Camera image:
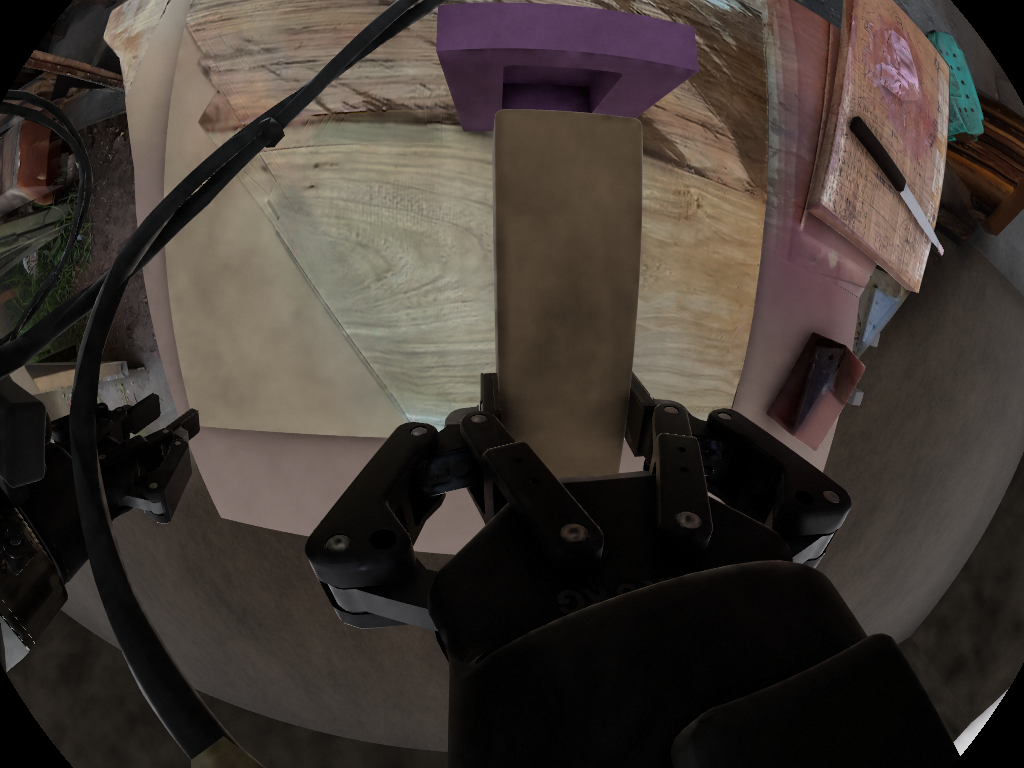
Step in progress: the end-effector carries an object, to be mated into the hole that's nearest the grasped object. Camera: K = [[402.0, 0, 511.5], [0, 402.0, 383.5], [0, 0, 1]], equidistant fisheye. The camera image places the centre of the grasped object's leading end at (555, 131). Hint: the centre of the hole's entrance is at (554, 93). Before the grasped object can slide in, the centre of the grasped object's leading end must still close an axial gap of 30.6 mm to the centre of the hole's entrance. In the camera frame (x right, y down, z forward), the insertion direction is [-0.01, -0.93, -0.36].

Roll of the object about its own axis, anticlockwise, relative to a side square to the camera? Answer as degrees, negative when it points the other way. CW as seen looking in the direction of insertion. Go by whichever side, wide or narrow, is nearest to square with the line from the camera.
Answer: -9
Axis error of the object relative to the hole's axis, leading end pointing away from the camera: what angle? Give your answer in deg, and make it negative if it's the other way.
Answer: -1
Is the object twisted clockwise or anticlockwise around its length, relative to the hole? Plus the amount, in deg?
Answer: 1° clockwise
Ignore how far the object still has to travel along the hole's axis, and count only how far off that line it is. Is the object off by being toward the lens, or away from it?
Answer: Toward the lens, 34.3 mm.
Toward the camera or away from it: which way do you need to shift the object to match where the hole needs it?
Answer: Away
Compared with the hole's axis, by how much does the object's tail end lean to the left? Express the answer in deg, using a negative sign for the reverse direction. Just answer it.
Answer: 0
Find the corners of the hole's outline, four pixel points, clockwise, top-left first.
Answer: (503, 65), (624, 73), (589, 115), (501, 112)
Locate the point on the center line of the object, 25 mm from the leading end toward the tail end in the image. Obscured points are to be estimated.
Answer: (555, 190)
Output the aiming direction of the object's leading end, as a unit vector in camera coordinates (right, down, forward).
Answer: [-0.01, -0.93, -0.38]
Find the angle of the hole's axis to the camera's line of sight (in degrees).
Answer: 69
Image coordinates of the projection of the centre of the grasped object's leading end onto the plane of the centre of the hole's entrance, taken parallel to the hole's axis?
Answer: (554, 66)
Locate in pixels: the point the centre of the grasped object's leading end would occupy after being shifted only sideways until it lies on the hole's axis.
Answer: (555, 149)
